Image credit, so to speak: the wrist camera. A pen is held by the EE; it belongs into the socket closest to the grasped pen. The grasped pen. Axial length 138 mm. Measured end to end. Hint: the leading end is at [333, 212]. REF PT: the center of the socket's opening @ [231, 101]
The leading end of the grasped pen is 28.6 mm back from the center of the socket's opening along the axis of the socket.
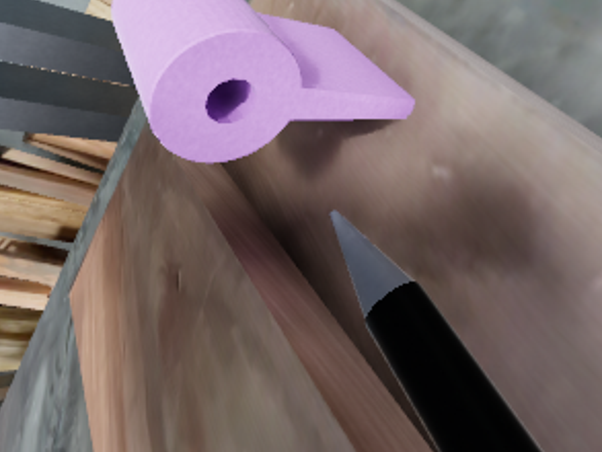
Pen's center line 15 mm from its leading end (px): [398, 312]
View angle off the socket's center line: 38°
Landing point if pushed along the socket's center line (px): [254, 98]
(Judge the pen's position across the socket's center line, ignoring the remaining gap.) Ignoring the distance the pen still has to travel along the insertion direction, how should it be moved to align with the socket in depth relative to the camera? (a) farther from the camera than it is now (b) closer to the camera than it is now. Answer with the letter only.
b
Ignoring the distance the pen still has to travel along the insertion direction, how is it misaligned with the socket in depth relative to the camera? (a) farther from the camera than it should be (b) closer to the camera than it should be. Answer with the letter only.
a
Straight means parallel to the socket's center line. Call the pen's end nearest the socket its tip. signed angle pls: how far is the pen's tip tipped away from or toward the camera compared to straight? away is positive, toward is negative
-3°
